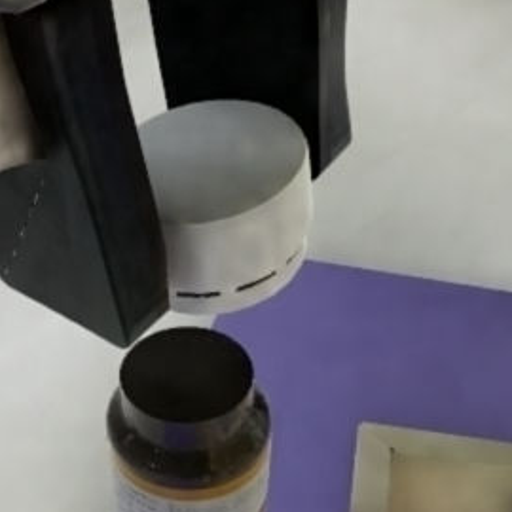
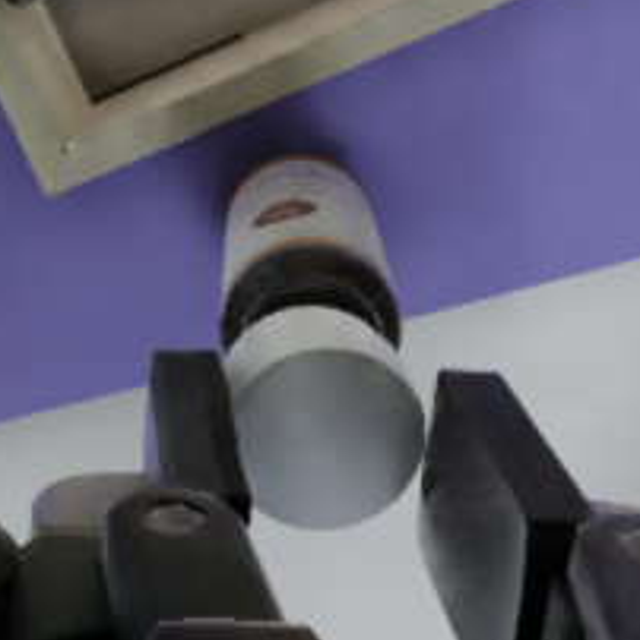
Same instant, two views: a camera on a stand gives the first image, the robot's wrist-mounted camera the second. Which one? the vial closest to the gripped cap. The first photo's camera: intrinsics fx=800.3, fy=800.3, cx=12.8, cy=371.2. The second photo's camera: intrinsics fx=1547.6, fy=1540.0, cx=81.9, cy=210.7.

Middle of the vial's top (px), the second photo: (313, 356)
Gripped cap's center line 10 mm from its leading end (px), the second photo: (320, 427)
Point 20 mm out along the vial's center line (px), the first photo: (180, 259)
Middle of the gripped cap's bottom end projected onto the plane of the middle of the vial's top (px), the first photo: (213, 376)
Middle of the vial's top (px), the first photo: (185, 371)
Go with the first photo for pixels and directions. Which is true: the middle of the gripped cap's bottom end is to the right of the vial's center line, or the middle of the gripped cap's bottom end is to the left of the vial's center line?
Right
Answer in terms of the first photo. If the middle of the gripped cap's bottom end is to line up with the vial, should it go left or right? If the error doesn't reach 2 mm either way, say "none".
Left
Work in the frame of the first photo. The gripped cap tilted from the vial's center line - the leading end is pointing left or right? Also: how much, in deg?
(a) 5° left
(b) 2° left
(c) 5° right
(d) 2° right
c
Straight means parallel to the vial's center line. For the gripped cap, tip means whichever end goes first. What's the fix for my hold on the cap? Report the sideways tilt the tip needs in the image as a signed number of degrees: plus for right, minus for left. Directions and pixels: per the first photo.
-5°
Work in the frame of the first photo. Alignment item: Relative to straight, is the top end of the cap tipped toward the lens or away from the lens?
The top end is tipped 4° toward the lens.
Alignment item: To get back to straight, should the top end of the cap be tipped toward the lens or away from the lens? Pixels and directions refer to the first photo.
The top end should be tipped 4° away from the lens.
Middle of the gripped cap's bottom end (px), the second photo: (307, 391)
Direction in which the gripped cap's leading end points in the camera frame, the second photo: [0.01, -0.28, 0.96]
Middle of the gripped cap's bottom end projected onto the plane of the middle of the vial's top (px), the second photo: (302, 329)
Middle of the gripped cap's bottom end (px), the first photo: (212, 251)
